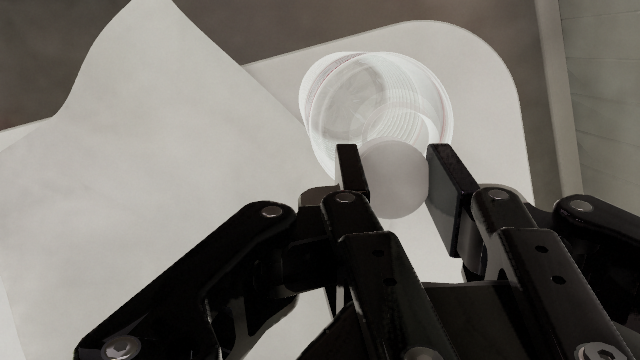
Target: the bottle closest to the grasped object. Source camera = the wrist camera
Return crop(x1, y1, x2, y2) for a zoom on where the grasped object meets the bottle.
crop(280, 80, 510, 310)
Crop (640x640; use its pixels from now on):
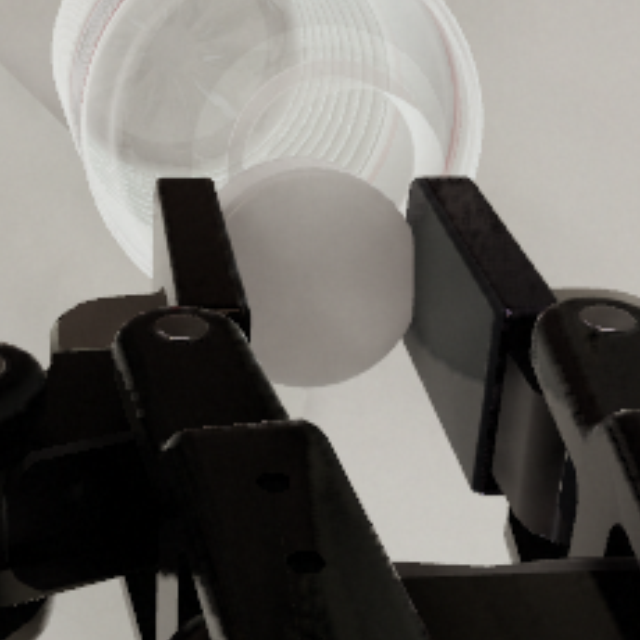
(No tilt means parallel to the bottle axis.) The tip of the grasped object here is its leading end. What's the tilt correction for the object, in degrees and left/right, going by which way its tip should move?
3° left
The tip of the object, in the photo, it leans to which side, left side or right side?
right
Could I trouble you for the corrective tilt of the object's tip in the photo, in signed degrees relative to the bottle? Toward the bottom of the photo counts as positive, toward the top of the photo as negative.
-5°
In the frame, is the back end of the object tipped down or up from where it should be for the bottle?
up
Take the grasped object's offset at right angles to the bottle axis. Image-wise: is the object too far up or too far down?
Too far down
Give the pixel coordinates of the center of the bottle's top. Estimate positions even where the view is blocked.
[330, 164]
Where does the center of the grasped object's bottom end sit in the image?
[294, 263]
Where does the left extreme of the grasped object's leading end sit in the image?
[187, 265]
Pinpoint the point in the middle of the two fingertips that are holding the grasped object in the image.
[304, 248]
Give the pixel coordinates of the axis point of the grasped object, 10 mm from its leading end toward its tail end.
[307, 276]
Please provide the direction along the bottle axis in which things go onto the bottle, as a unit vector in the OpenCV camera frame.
[-0.08, -0.25, 0.96]
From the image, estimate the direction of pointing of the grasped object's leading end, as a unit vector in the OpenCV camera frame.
[-0.03, -0.17, 0.99]
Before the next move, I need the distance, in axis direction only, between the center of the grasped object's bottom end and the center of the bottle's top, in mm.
15.0
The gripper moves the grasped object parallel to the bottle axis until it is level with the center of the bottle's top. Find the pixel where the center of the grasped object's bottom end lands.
[272, 237]
